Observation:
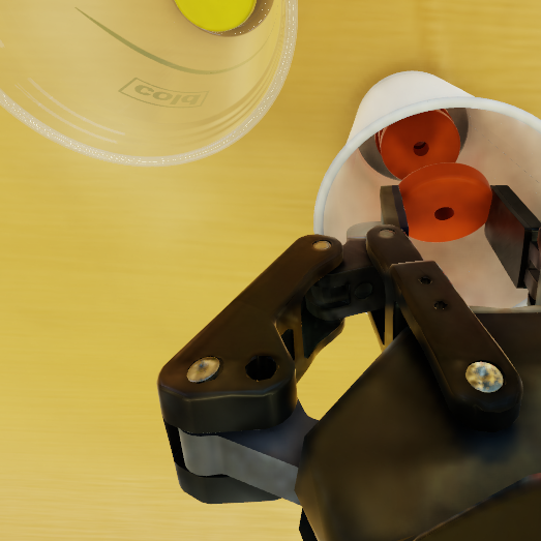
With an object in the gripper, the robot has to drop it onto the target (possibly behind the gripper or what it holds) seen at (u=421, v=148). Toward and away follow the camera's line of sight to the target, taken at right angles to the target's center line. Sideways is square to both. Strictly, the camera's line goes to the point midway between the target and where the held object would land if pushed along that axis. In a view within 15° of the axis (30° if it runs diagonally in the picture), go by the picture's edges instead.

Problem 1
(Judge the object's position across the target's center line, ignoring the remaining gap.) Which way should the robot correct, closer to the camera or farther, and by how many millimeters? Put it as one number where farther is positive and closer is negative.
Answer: -3.7 mm

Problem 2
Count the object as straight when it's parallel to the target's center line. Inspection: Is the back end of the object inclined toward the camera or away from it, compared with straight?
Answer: The back end is inclined 19° away from the camera.
